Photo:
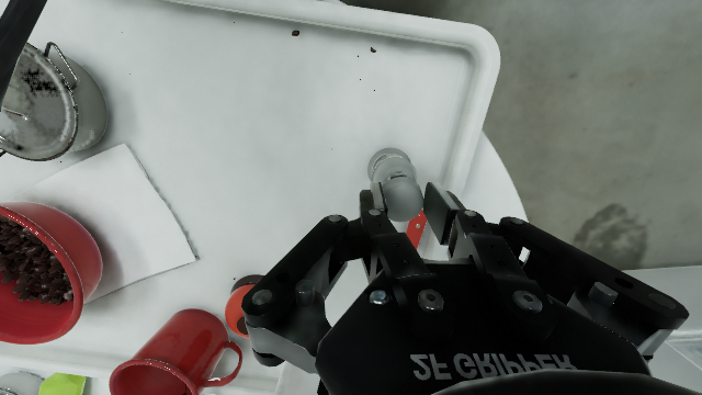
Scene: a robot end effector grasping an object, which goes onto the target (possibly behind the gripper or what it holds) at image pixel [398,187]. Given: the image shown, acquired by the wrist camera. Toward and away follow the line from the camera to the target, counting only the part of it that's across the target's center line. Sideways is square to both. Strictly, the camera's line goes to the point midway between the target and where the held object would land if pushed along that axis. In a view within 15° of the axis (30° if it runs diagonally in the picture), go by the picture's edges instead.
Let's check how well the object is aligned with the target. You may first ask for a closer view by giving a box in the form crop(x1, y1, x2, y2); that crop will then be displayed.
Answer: crop(340, 150, 450, 260)
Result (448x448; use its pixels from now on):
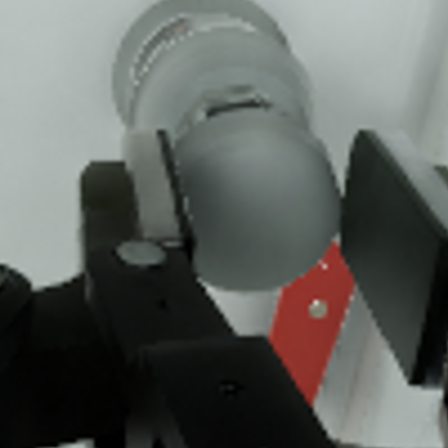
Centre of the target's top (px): (238, 152)
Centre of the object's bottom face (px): (243, 196)
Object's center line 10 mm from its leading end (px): (255, 221)
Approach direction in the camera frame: [0.04, -0.31, 0.95]

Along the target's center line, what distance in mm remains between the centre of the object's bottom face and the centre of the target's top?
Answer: Unclear from this far: about 24 to 46 mm. A closer look would settle it.
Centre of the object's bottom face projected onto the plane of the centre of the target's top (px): (221, 145)

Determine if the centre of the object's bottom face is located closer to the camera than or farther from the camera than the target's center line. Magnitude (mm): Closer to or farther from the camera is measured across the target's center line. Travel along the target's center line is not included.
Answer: 2.7 mm closer

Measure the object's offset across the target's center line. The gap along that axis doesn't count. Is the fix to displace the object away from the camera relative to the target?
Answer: Yes

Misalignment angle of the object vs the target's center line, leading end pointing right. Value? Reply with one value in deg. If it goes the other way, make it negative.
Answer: 0

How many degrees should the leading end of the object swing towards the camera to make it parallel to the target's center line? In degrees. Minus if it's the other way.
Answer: -6
